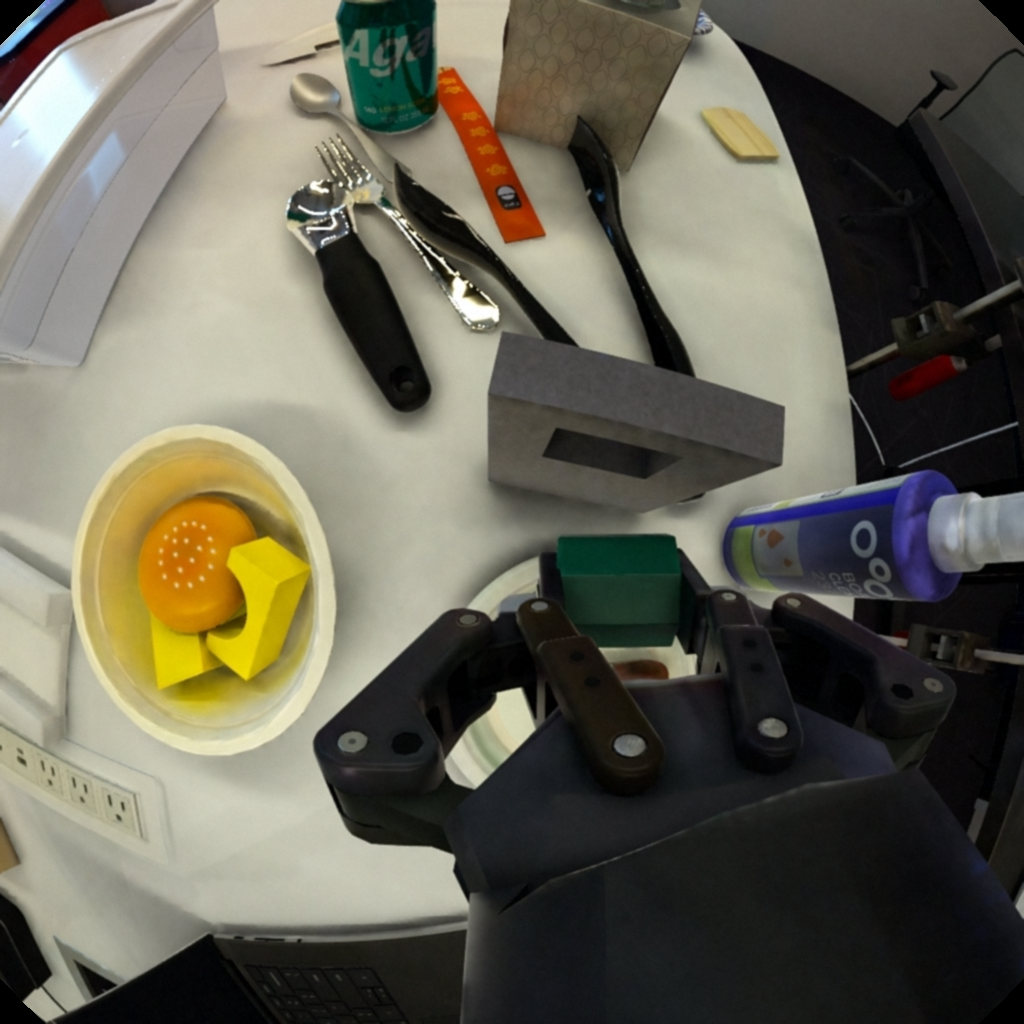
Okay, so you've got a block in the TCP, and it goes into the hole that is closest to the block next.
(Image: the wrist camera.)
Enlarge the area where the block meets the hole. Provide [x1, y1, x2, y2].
[470, 390, 770, 690]
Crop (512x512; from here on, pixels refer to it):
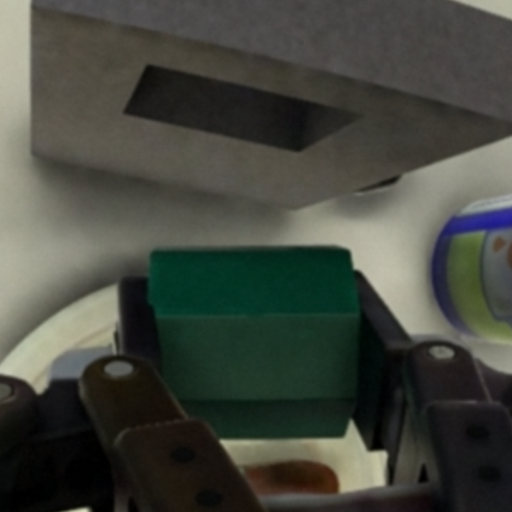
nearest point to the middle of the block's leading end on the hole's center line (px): (212, 235)
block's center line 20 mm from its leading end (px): (248, 344)
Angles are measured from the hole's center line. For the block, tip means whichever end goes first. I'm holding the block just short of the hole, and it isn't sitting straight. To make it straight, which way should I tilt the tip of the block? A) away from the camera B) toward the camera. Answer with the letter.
A
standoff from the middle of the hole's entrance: 24.6 mm
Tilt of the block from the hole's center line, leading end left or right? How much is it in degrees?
10 degrees left
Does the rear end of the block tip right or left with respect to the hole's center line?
right
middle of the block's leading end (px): (248, 247)
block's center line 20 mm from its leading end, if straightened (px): (231, 344)
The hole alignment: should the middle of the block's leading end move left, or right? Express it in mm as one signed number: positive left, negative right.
7.5
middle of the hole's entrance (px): (233, 113)
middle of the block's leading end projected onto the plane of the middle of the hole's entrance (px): (267, 132)
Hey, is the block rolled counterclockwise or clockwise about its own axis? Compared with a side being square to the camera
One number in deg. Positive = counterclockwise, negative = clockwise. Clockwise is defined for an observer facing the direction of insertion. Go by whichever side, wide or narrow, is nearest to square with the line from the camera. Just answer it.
-4
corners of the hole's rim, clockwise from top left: (146, 63), (366, 115), (298, 152), (121, 113)
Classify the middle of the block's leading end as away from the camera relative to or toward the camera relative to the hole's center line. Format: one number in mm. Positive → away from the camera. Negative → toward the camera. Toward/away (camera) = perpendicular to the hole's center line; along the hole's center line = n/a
10.0
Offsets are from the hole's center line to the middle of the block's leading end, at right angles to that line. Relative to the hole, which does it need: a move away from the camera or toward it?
toward
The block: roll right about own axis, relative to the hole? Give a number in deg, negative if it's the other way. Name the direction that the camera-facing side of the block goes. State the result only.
-11
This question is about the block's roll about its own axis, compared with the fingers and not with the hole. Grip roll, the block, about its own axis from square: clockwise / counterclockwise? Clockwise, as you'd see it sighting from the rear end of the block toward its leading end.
counterclockwise
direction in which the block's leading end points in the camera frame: [-0.01, -1.00, -0.01]
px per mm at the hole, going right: 5.0
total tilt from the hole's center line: 14 degrees
